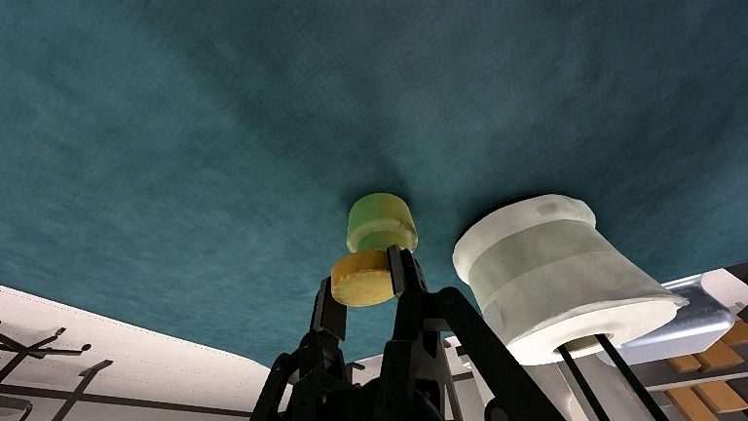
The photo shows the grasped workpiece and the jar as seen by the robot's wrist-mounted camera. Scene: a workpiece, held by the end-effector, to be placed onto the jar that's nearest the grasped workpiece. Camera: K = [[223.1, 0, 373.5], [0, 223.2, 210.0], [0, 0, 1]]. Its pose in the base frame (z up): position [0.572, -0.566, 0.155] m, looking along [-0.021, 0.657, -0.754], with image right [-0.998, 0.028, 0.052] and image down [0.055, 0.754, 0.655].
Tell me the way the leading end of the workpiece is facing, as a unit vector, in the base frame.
[0.11, -0.05, -0.99]
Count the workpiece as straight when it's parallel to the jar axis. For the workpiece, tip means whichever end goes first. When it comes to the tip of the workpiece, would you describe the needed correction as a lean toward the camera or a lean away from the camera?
Away
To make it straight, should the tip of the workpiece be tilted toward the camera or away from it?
The tip should be tilted 3° away from the camera.
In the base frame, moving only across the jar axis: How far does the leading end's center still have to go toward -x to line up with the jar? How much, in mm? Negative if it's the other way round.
14.0
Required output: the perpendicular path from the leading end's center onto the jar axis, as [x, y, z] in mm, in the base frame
[-14.0, 8.0, 0.0]
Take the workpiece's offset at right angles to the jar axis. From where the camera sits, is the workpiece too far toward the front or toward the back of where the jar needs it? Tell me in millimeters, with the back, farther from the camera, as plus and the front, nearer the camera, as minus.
-8.2 mm
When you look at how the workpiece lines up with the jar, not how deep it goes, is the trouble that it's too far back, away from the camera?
No
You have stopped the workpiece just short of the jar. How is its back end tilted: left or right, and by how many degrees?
Right, 6°
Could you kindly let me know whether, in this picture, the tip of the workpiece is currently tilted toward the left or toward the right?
The tip is tilted toward the left.
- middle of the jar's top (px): (384, 262)
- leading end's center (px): (365, 270)
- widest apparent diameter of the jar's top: 55 px
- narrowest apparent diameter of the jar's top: 33 px
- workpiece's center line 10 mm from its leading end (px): (367, 283)
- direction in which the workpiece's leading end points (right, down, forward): [-0.16, -0.68, 0.71]
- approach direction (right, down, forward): [-0.05, -0.65, 0.75]
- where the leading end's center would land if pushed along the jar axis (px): (365, 257)
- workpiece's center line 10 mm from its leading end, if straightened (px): (365, 283)
